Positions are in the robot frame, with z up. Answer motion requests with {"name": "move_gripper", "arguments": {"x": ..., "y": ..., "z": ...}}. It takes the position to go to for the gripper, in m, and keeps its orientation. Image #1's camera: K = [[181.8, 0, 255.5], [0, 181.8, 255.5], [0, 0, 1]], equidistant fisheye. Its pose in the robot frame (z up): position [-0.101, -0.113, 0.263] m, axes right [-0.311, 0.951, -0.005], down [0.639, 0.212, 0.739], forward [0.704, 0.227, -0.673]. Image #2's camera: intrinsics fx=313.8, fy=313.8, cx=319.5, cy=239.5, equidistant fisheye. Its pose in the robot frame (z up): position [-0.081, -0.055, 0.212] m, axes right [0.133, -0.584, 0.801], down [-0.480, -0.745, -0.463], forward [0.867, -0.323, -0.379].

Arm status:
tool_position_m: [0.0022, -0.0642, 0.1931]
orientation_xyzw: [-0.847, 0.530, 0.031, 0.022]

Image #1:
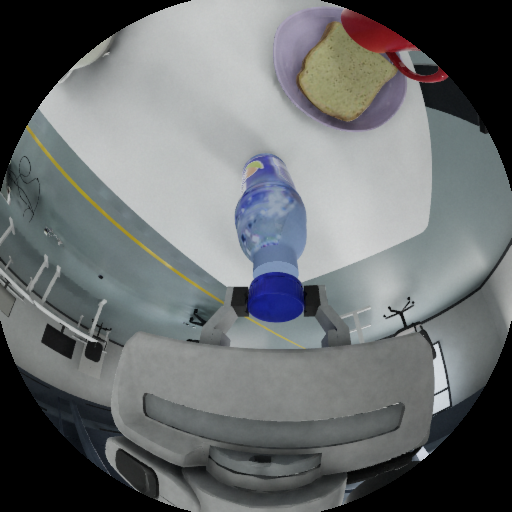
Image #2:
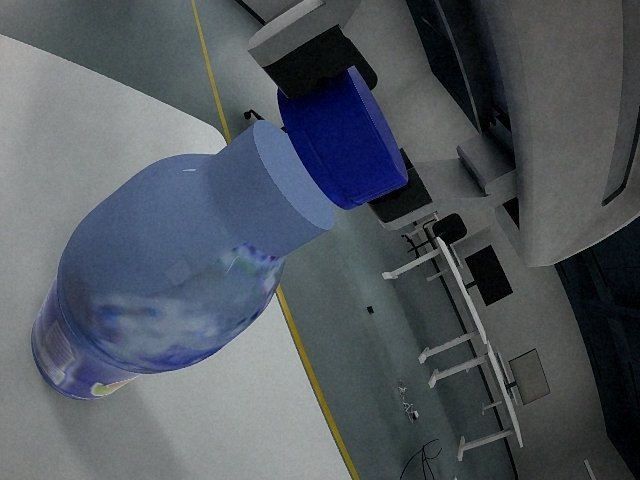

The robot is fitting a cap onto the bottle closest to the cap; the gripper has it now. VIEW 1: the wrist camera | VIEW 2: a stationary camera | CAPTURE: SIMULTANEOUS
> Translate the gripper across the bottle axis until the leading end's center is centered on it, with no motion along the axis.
{"name": "move_gripper", "arguments": {"x": -0.0041, "y": -0.0666, "z": 0.1931}}
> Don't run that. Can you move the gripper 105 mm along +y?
{"name": "move_gripper", "arguments": {"x": 0.0022, "y": 0.0408, "z": 0.1931}}
